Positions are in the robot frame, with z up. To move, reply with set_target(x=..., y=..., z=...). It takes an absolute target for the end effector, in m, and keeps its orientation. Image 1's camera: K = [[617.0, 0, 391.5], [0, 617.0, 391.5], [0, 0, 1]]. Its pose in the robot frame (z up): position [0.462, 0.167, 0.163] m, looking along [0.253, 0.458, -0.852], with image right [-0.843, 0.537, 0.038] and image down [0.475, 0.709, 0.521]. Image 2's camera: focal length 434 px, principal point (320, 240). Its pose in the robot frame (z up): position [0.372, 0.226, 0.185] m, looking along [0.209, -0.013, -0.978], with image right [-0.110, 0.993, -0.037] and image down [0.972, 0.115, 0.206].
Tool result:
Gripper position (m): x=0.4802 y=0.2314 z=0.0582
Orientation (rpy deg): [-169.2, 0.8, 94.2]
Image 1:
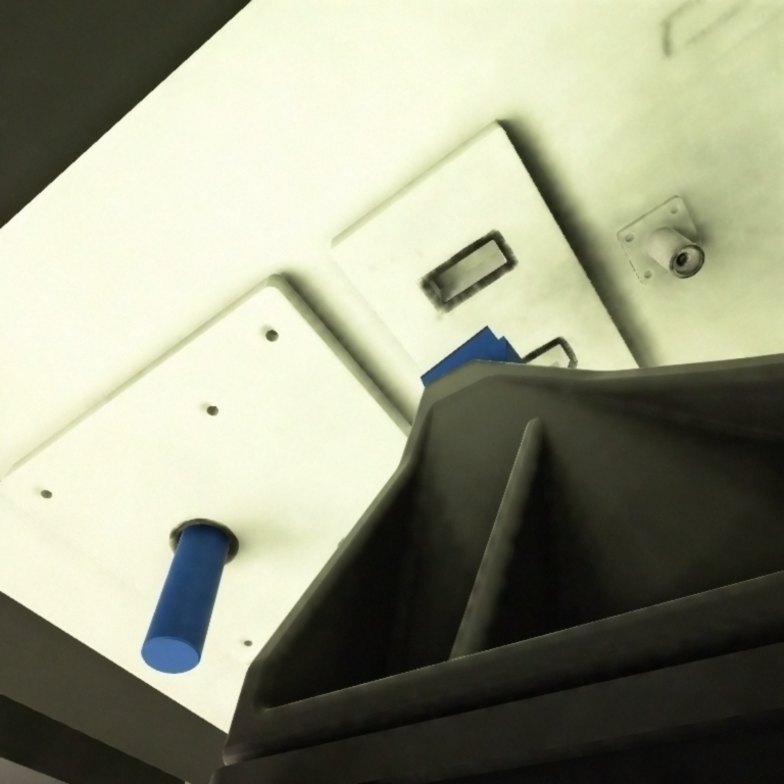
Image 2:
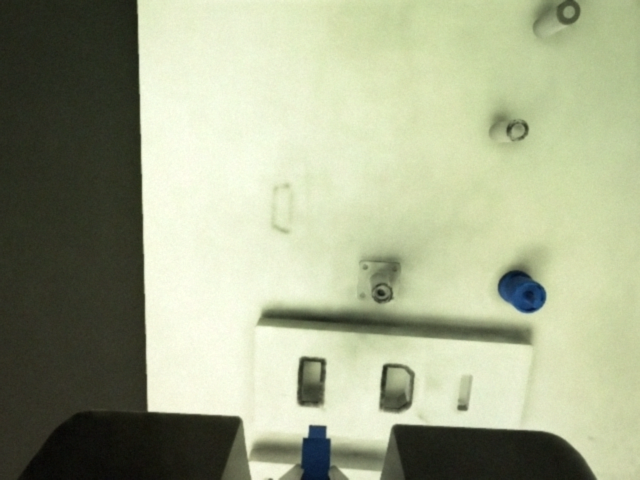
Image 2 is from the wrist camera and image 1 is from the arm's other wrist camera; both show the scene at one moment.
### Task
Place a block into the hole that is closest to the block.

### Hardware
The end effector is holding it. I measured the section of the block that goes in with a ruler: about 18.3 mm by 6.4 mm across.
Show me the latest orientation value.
[-169.2, 0.8, 94.2]
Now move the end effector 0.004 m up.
set_target(x=0.4802, y=0.2314, z=0.0622)
